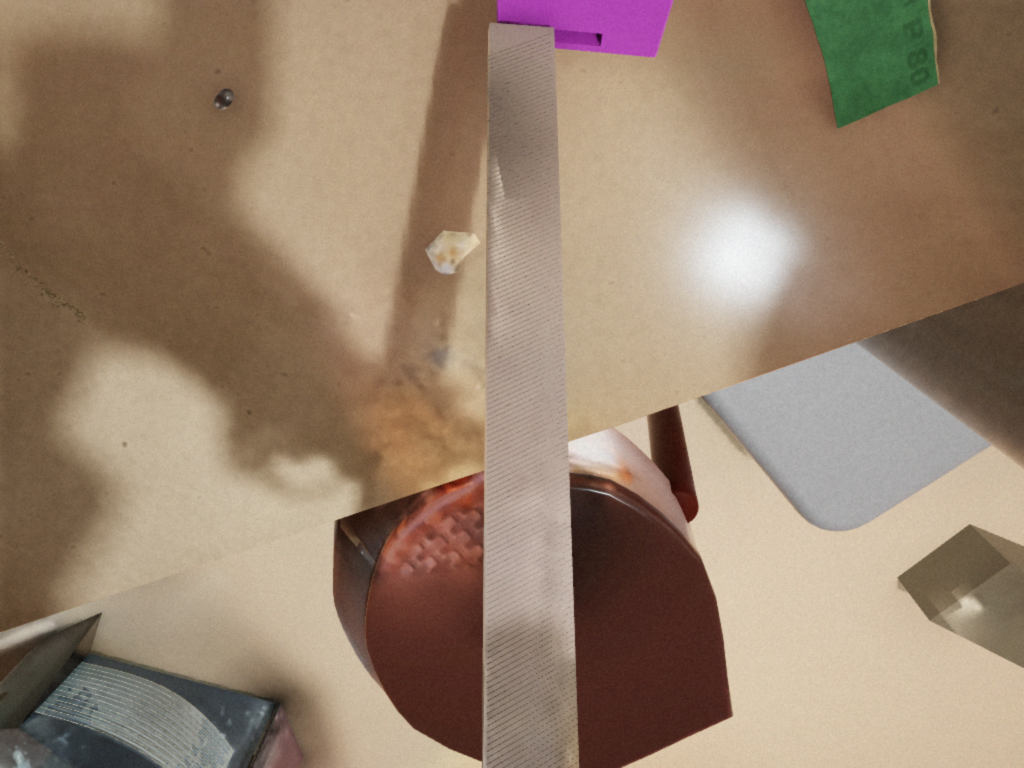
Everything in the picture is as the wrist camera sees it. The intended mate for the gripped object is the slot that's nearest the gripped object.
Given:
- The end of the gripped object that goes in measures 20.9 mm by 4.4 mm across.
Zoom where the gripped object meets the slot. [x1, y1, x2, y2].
[400, 0, 640, 240]
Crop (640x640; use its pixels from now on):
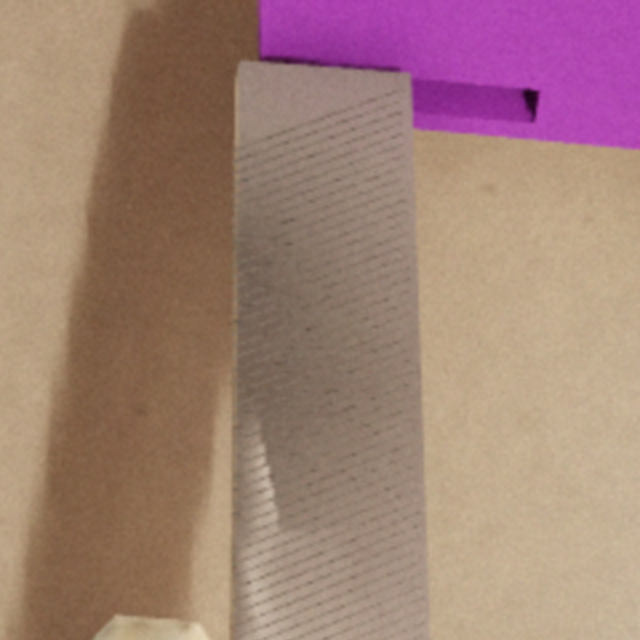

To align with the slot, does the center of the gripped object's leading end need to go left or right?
right

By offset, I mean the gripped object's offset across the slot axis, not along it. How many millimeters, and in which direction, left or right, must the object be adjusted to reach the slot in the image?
13.9 mm, right

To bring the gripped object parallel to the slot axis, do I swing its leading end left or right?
right

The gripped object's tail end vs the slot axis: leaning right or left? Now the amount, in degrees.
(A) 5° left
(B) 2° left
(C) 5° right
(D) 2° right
C

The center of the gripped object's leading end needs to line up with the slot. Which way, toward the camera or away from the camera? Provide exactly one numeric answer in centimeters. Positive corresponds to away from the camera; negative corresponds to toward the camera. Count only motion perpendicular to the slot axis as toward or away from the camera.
0.56

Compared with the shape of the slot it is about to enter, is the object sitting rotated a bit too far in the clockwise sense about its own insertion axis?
Yes

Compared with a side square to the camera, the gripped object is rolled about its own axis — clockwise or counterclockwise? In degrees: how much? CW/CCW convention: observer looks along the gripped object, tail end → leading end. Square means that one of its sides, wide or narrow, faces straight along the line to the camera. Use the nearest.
clockwise, 11°

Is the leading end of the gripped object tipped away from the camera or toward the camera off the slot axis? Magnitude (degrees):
toward, 1°

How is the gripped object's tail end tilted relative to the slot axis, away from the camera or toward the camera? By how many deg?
away, 1°

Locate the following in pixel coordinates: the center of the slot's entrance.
(442, 98)

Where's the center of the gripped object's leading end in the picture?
(323, 72)

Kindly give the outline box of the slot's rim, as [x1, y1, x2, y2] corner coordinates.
[348, 72, 539, 121]

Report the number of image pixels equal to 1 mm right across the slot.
8.6

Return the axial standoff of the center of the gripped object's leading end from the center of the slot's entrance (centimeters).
0.28 cm

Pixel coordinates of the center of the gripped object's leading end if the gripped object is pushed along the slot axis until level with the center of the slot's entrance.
(325, 51)
